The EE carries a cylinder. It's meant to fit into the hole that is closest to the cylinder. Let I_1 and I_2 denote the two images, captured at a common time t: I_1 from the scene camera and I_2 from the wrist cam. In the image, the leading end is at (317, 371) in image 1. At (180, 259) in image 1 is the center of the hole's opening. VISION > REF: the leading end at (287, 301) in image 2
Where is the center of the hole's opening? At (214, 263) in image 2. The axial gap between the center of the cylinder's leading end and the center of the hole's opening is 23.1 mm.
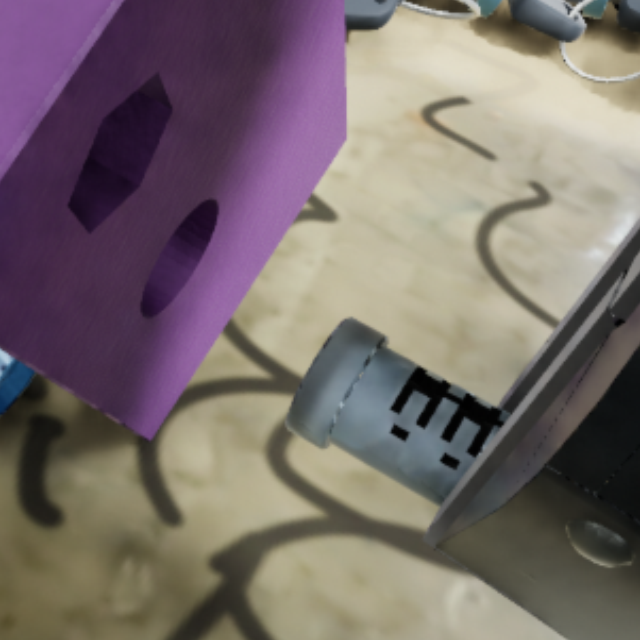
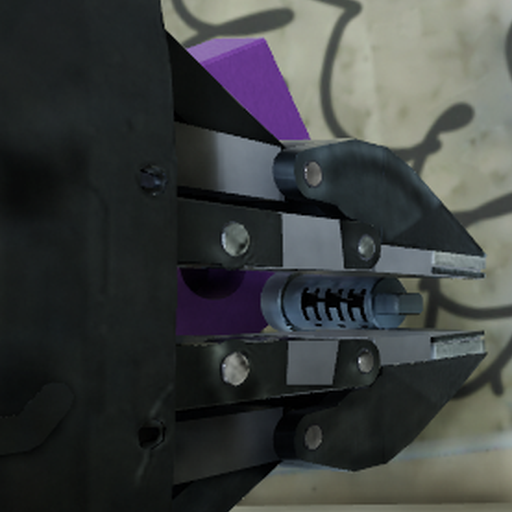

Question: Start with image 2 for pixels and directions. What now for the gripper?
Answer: Swing the cylinder's back end 2.3° farther from the camera, pivoting on its leading end. Move the cylinder 0.0084 m up in the image and 0.0045 m farther from the camera. Then push it straight in.
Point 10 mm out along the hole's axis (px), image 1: (247, 299)
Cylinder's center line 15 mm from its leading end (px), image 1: (439, 440)
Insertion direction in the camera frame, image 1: [-0.81, -0.50, 0.31]
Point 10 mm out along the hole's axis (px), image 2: (252, 264)
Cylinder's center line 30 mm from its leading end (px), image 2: (406, 304)
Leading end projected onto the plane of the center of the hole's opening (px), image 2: (196, 298)
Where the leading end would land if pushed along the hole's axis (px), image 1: (149, 270)

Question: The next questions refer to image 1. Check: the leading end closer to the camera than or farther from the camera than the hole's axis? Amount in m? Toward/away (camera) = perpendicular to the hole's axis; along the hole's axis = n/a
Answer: Closer, 0.0090 m

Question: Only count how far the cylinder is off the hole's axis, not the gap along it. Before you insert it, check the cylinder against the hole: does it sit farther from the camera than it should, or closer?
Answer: Closer
